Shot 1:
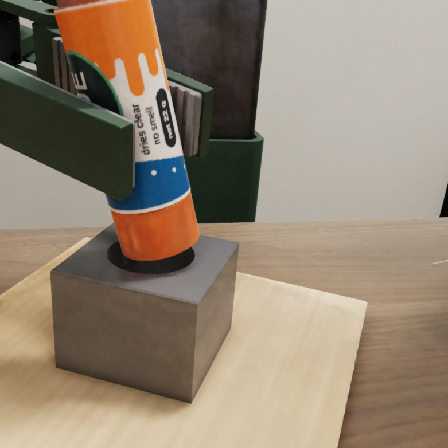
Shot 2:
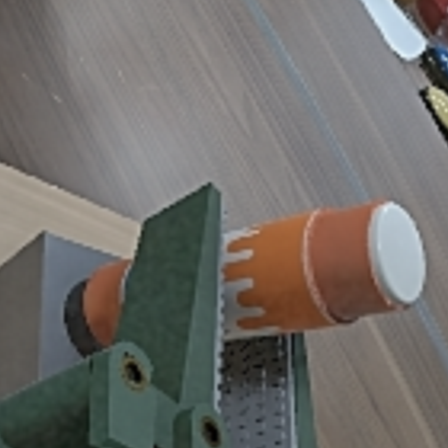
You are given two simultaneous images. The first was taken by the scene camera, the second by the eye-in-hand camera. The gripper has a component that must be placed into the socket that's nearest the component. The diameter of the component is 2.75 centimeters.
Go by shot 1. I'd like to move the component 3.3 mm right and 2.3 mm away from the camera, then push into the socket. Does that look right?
Not yet. That move goes the wrong way. Tilt the component's tail end 14.2° right, pivoting on its leading end. Move the component 3.3 mm left and 2.3 mm away from the camera. Then push it straight in.

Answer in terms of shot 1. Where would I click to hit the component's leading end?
[161, 242]

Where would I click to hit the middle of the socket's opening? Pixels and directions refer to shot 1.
[151, 253]

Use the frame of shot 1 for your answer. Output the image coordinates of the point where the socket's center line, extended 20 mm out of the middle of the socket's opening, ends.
[152, 200]

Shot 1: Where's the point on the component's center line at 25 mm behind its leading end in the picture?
[144, 174]

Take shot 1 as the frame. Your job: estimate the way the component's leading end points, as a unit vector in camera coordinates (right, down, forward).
[0.17, 0.90, 0.41]

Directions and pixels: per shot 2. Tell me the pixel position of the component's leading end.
[118, 307]

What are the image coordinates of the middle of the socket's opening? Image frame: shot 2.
[106, 324]

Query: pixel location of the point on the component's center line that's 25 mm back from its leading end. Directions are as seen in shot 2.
[176, 296]

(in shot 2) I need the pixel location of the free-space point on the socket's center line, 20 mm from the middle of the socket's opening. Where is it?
[146, 301]

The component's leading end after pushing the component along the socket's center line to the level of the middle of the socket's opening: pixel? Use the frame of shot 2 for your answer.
[108, 313]

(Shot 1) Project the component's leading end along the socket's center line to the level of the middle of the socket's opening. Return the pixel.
[160, 256]
